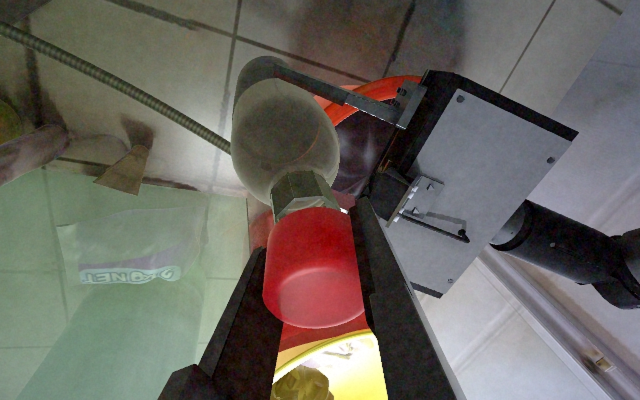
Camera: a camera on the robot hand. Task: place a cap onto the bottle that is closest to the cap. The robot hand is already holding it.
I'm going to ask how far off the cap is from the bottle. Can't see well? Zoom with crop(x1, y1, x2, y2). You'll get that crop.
crop(190, 160, 390, 360)
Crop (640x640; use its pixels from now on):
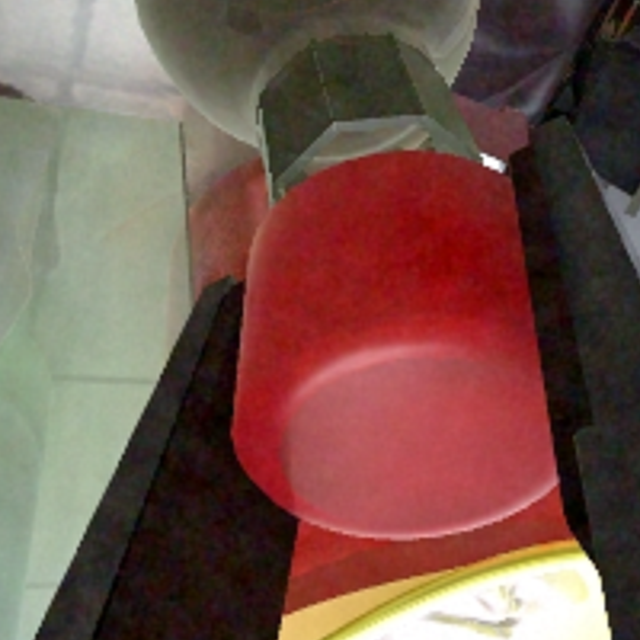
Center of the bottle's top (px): [379, 206]
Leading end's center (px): [401, 259]
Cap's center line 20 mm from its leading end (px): [417, 420]
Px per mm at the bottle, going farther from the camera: 6.8
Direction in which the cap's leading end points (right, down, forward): [-0.08, -0.58, 0.81]
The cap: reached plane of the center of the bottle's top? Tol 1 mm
No
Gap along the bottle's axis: 11 mm
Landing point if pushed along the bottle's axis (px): [381, 196]
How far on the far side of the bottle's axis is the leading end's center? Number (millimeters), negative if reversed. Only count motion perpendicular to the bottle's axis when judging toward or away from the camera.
-1
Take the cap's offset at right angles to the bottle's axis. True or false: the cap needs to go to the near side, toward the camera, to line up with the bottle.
False
